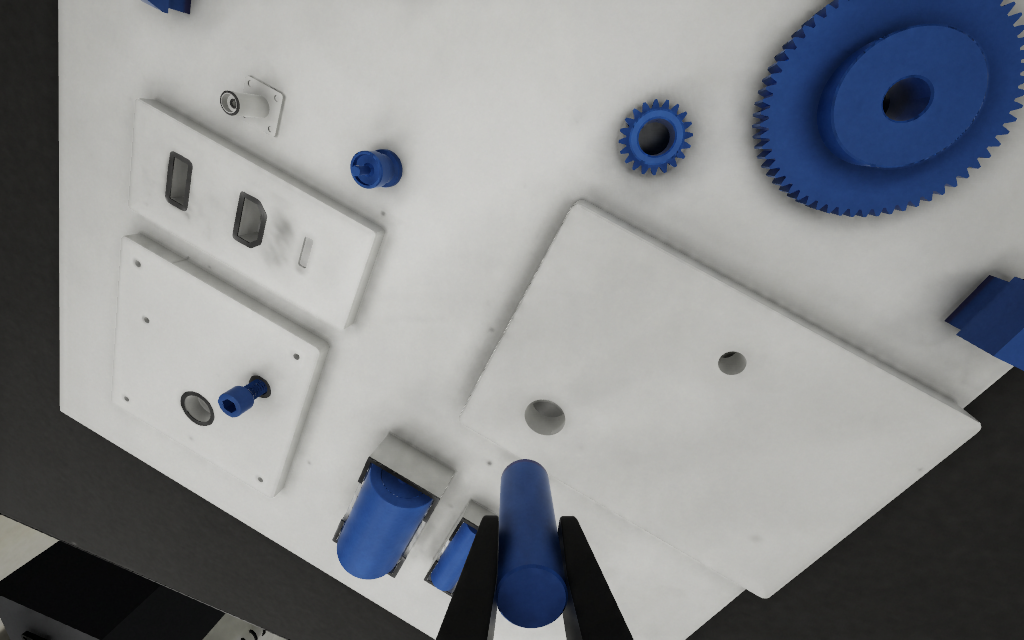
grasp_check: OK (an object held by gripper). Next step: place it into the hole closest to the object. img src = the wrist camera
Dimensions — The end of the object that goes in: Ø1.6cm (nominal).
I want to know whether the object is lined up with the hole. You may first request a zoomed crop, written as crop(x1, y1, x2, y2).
crop(360, 250, 710, 600)
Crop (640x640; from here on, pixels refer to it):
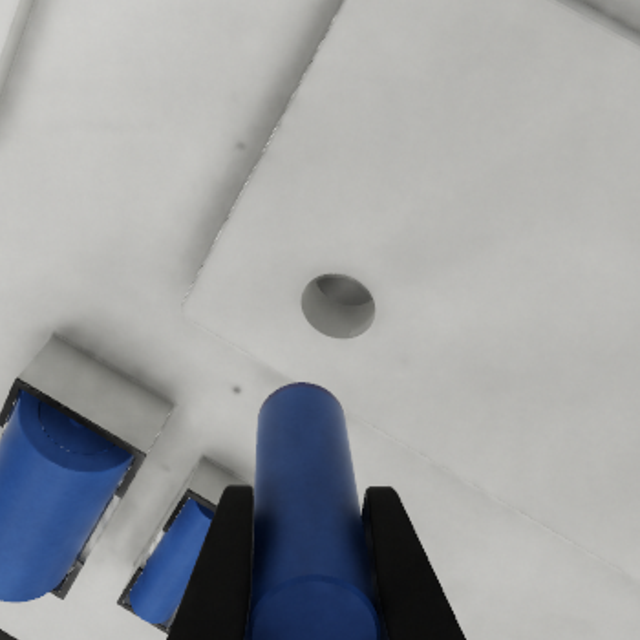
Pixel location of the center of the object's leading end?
(301, 422)
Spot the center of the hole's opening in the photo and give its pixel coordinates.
(337, 306)
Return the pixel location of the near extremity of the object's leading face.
(311, 381)
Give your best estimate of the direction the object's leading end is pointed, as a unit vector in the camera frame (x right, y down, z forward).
[-0.01, -0.15, 0.99]
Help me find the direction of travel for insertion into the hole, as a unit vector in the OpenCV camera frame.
[0.25, -0.35, 0.90]
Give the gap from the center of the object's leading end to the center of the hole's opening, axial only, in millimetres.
38.2 mm
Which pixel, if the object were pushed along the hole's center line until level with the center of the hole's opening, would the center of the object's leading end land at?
(338, 307)
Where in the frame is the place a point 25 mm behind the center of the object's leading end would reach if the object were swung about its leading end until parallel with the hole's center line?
(265, 531)
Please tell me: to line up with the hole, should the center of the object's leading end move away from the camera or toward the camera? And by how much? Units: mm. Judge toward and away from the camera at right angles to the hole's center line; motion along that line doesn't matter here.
away, 0.1 mm
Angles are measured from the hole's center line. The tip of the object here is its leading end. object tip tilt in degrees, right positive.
-11
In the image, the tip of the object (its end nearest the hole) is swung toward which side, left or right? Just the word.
left
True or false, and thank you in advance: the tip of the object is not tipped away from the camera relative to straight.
False
